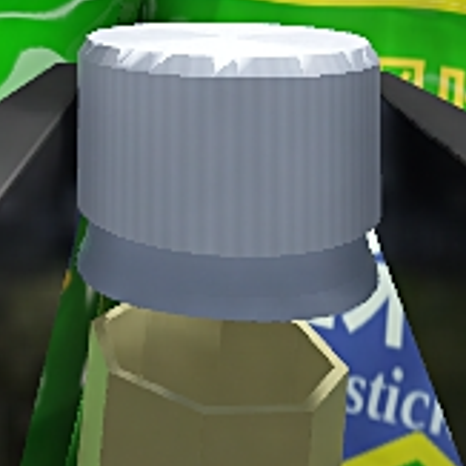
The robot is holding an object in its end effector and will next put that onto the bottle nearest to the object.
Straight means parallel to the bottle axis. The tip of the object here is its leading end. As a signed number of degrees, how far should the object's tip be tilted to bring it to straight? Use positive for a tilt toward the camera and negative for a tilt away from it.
+2°
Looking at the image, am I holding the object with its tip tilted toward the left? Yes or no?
No
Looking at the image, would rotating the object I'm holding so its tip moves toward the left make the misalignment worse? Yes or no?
No
